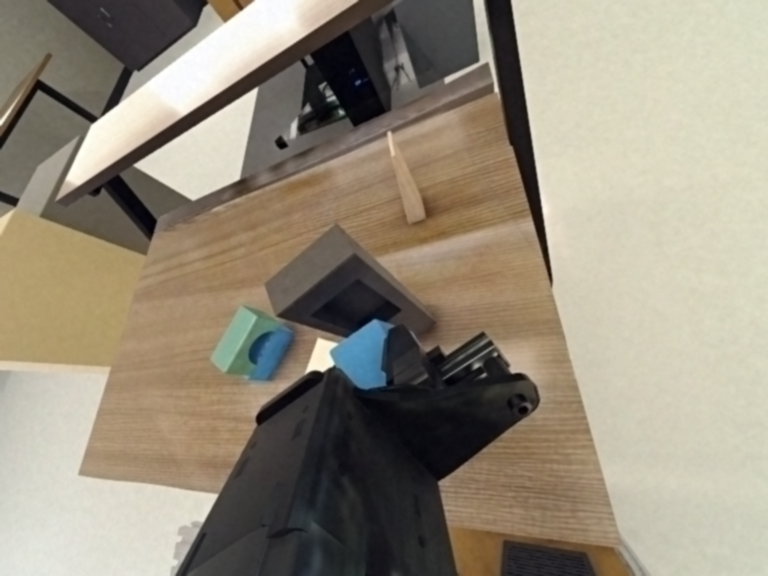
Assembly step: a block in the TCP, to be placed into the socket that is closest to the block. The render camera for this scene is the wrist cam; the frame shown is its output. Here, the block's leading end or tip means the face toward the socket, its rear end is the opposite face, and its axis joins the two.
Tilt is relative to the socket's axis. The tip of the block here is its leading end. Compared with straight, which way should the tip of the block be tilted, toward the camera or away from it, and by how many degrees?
Away from the camera, 6.0°

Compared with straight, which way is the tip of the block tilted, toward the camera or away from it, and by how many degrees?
Toward the camera, 6.0°

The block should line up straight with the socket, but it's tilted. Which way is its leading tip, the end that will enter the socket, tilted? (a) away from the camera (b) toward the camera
b
